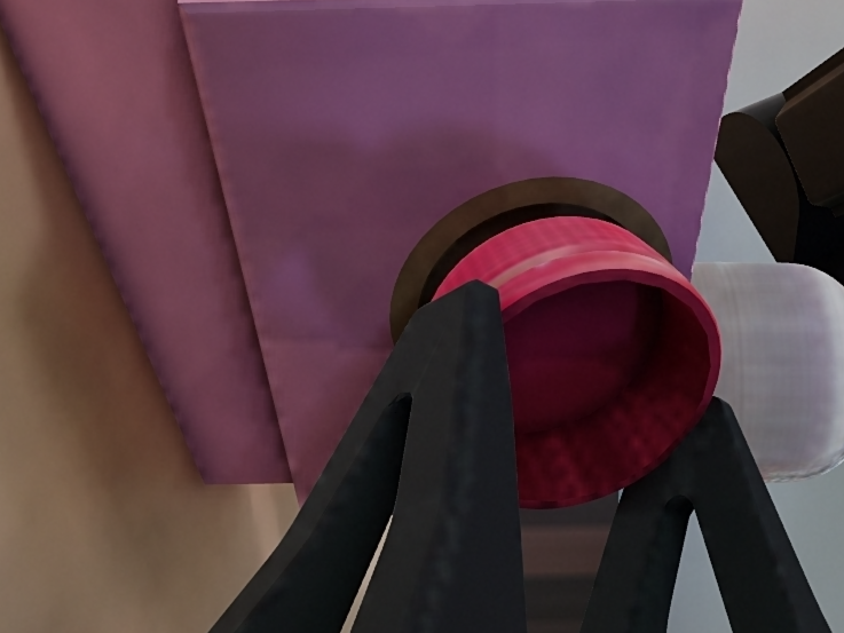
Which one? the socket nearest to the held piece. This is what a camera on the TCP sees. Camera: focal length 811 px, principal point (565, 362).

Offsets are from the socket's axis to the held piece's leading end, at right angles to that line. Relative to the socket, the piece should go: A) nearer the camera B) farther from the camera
B

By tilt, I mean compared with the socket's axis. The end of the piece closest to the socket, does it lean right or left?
It leans left.

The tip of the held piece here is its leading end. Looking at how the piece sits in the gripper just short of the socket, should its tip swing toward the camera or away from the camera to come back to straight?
Its tip should swing 2° toward the camera.
